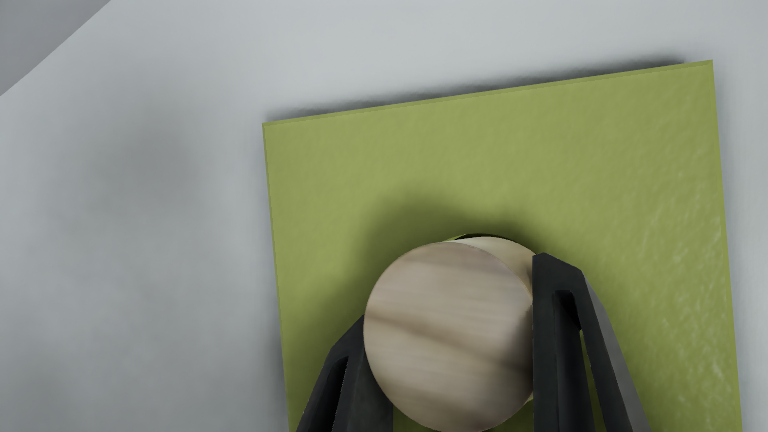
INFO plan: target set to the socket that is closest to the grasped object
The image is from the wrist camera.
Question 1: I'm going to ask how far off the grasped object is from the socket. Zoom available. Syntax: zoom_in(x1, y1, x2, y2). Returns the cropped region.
zoom_in(310, 92, 650, 432)
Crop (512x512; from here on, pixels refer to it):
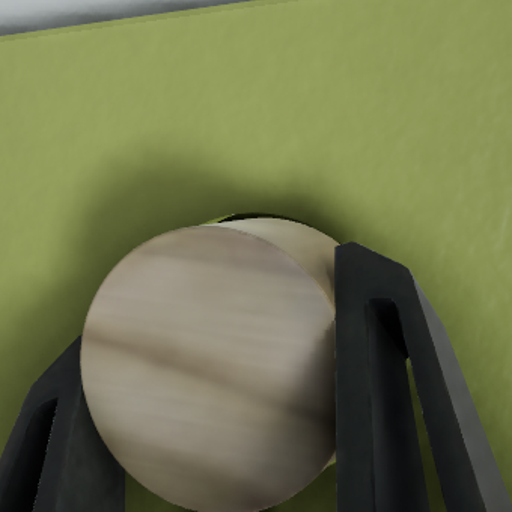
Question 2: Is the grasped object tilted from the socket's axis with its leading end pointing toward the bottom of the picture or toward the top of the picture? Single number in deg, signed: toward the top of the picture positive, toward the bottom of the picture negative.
-1
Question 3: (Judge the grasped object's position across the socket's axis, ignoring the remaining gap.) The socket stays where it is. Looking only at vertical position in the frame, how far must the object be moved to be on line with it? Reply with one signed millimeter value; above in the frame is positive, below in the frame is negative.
-2.5 mm
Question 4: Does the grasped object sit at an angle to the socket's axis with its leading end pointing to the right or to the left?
right
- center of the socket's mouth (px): (256, 346)
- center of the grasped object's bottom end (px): (267, 341)
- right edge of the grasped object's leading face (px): (393, 352)
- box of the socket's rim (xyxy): [131, 213, 393, 480]
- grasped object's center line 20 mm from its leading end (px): (212, 368)
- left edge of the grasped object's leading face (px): (153, 332)
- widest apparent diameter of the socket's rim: 273 px
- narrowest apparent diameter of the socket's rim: 256 px
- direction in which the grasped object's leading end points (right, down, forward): [0.43, -0.02, 0.90]
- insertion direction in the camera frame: [0.36, -0.04, 0.93]
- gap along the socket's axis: 9.2 mm
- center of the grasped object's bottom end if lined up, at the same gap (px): (239, 359)
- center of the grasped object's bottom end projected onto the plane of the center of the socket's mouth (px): (283, 329)
